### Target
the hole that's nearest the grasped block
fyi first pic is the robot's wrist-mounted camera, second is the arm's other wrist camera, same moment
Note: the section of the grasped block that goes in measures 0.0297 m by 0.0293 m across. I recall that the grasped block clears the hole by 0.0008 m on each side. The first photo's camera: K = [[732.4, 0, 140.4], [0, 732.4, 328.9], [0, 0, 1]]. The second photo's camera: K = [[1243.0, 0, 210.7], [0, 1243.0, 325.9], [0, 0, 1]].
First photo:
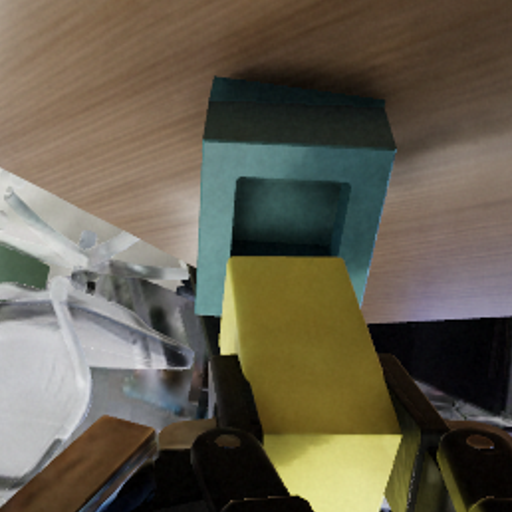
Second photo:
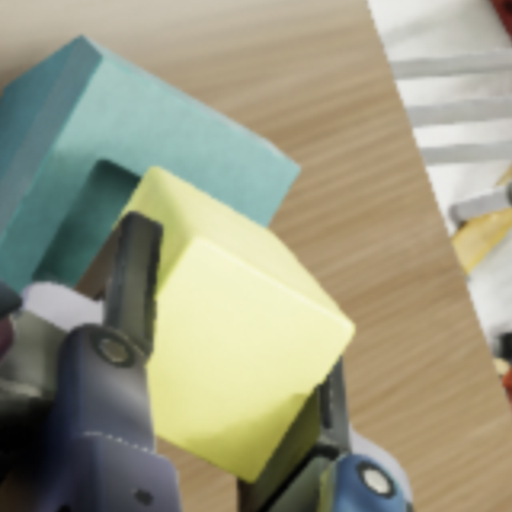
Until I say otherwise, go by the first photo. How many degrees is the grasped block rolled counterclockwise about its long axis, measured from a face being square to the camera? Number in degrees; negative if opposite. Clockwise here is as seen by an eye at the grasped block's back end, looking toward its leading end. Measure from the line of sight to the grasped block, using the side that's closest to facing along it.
-17
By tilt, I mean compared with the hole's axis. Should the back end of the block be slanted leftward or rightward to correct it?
It should be slanted leftward.
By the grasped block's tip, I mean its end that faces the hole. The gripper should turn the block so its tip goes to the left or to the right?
So the tip goes to the right.
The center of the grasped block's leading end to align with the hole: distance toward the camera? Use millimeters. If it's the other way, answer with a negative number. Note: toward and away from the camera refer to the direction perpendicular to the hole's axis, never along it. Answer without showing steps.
7
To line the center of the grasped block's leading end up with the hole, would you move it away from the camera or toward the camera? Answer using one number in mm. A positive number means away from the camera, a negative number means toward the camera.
-7
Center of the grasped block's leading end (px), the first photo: (278, 302)
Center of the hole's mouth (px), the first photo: (287, 229)
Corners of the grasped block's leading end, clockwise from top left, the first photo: (227, 255), (344, 256), (324, 344), (218, 343)
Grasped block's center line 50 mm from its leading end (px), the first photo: (311, 449)
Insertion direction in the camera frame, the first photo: [0.13, -0.63, 0.76]
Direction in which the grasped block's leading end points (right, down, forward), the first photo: [0.00, -0.65, 0.76]
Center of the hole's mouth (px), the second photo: (126, 251)
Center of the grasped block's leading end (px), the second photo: (177, 265)
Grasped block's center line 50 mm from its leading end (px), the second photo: (216, 346)
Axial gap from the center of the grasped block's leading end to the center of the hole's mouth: 25 mm
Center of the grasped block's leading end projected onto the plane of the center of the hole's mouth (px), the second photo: (150, 227)
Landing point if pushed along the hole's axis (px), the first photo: (277, 249)
